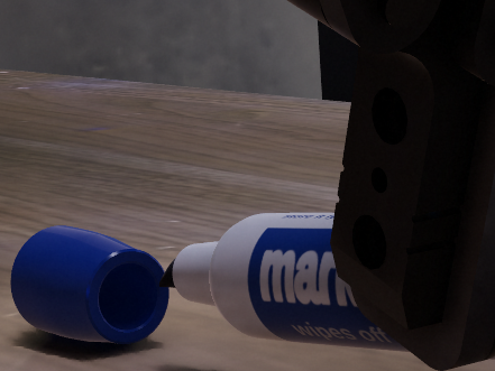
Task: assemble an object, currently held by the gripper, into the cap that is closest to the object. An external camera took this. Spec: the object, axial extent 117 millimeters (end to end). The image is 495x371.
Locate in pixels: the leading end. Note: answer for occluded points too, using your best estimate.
(163, 276)

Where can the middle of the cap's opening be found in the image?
(129, 296)

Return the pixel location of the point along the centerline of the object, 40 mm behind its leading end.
(314, 284)

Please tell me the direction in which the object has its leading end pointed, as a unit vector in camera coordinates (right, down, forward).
[-0.55, -0.04, 0.83]

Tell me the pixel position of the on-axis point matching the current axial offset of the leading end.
(166, 306)

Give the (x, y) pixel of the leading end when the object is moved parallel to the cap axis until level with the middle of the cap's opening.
(125, 268)

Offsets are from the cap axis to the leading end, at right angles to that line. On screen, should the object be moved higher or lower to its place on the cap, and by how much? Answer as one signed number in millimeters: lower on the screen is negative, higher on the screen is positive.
-4 mm

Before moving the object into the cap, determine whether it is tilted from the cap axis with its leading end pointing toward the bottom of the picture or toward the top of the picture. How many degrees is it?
Down, 5°

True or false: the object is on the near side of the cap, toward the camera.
True

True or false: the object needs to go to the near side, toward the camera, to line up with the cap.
False

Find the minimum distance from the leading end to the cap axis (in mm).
5 mm

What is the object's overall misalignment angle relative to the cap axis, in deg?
5°
